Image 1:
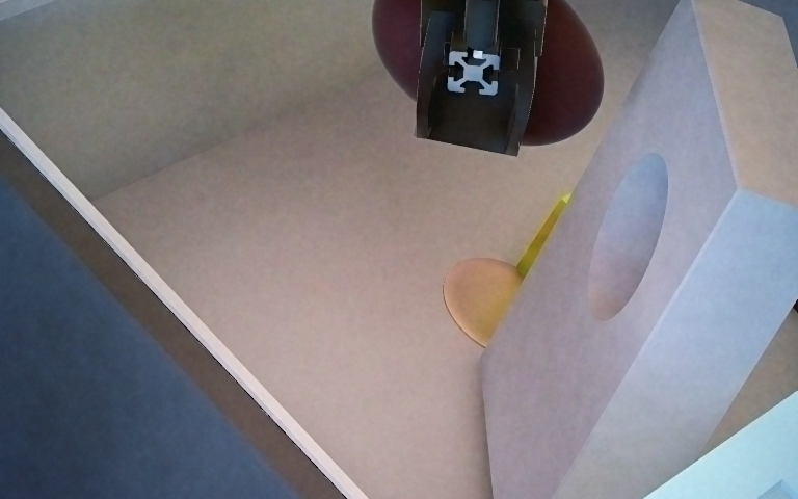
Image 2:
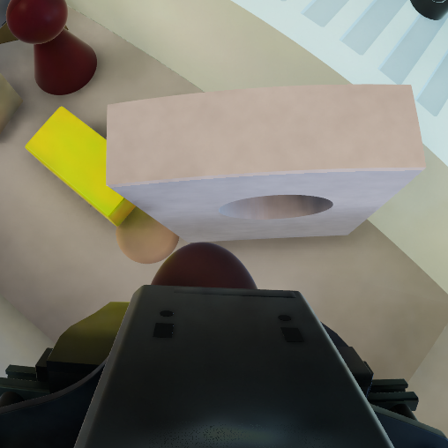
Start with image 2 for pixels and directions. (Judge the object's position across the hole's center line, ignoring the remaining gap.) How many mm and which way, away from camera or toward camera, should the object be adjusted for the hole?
11.9 mm away from the camera.
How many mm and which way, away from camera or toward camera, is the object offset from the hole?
11.9 mm toward the camera.
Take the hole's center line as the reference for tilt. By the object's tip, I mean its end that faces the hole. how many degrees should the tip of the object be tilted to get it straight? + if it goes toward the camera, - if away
+15°
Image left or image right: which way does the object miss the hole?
Image left
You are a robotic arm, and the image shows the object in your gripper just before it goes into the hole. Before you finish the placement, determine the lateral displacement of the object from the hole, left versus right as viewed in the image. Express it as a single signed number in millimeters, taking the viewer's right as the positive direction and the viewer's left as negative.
-25.5 mm
